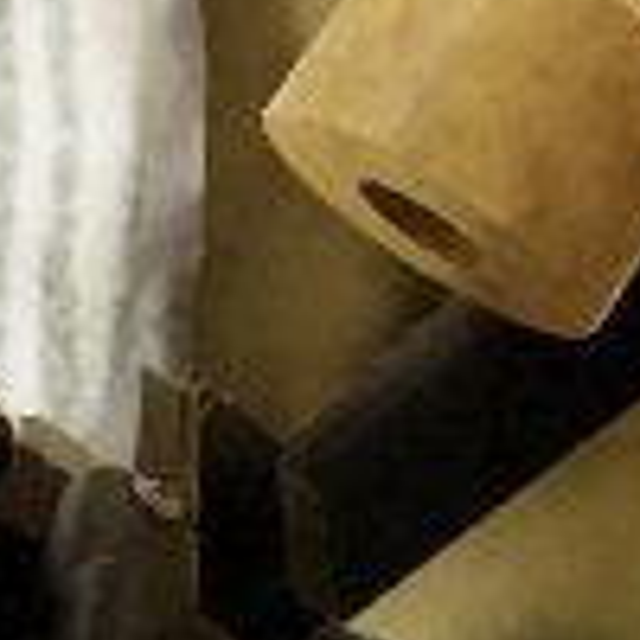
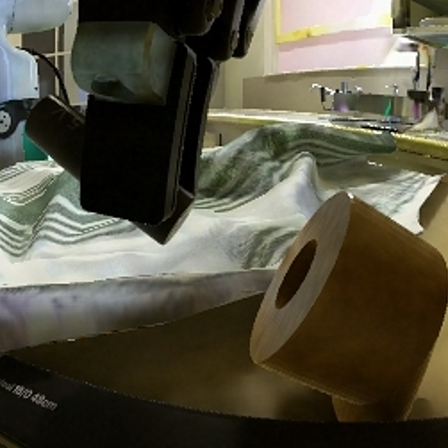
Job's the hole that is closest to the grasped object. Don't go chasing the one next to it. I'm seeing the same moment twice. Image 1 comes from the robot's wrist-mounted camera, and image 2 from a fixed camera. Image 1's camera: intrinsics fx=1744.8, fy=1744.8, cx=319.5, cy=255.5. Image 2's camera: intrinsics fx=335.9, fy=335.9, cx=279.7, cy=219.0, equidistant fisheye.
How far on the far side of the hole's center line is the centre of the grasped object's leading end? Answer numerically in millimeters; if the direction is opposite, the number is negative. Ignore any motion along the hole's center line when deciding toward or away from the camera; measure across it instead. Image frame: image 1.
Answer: +3.5
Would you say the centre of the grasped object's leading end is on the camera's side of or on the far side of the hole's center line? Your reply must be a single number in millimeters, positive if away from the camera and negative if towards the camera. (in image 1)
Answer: +3.5
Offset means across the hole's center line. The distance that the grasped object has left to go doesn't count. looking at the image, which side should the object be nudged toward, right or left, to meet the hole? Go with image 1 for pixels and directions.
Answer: right
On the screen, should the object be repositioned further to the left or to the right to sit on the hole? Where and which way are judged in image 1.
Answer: It should be repositioned further to the right.
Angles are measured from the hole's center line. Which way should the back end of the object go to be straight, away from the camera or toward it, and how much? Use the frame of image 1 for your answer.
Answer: Away from the camera, 6 degrees.
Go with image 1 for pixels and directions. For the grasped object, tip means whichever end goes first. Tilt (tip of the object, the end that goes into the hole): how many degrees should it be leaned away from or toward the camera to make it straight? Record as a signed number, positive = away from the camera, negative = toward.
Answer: -6°
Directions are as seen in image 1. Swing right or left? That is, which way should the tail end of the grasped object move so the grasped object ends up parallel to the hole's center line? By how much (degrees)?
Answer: 0°
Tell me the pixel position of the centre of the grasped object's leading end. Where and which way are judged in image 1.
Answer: (237, 411)
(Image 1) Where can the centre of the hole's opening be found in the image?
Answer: (425, 227)
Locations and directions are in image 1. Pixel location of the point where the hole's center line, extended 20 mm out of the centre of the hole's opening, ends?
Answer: (325, 377)
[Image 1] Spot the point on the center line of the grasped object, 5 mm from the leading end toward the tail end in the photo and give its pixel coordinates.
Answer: (212, 449)
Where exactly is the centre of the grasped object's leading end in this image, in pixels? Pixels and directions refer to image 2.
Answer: (182, 224)
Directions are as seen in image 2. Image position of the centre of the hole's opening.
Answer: (295, 273)
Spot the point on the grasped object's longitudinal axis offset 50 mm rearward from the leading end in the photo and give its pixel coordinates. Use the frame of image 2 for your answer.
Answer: (42, 116)
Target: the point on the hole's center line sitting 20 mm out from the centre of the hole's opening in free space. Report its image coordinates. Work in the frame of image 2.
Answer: (217, 230)
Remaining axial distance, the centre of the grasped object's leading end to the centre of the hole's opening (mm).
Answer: 28.3 mm
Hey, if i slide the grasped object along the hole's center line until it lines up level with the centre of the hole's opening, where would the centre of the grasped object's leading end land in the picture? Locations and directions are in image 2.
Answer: (284, 280)
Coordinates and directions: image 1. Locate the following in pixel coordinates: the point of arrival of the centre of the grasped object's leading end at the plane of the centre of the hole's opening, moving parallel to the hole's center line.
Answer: (376, 203)
